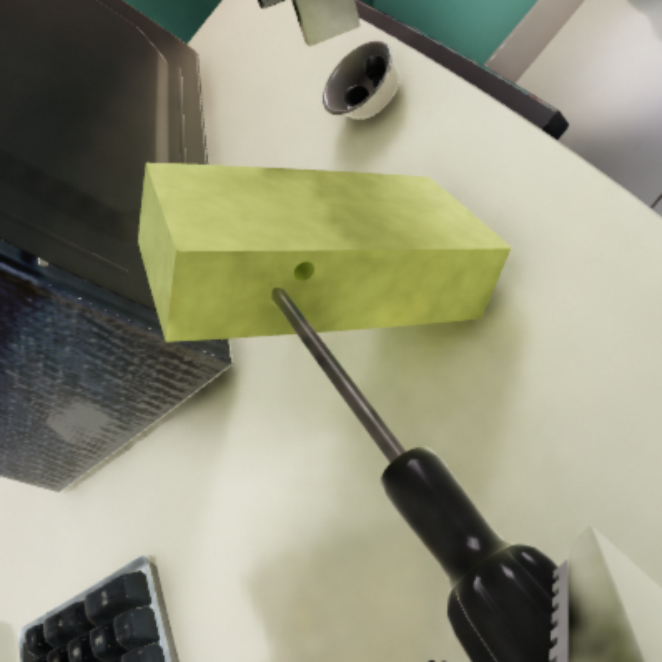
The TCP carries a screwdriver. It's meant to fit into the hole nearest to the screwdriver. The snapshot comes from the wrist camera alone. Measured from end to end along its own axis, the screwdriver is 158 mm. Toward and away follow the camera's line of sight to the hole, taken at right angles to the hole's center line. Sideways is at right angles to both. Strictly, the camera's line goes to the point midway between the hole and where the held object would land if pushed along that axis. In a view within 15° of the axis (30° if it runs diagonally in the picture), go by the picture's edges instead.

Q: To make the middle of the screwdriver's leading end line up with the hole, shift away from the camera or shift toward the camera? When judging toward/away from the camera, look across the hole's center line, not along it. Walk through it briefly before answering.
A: Leading end at (269, 282), hole at (304, 271)
Gap along the axis ≈ 1.9 mm
Pushed straight in, it lands at (266, 277)
Its miss has a component of 13.6 px toward the camera
Scale that way ≈ 2.96 px/mm
Offset = 13.6 / 2.96 = 4.6 mm
So: Away
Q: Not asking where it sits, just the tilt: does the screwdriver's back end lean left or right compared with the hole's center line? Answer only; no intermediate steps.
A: Right
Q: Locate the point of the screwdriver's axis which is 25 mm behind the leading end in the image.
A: (311, 340)
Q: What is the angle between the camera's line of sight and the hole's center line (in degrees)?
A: 41
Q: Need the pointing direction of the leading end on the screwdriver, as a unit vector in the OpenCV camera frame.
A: [-0.41, -0.47, 0.78]
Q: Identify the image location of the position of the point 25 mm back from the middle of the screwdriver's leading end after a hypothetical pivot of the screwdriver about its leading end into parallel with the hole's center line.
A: (305, 345)
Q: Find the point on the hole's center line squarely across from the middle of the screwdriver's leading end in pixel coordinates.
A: (307, 275)
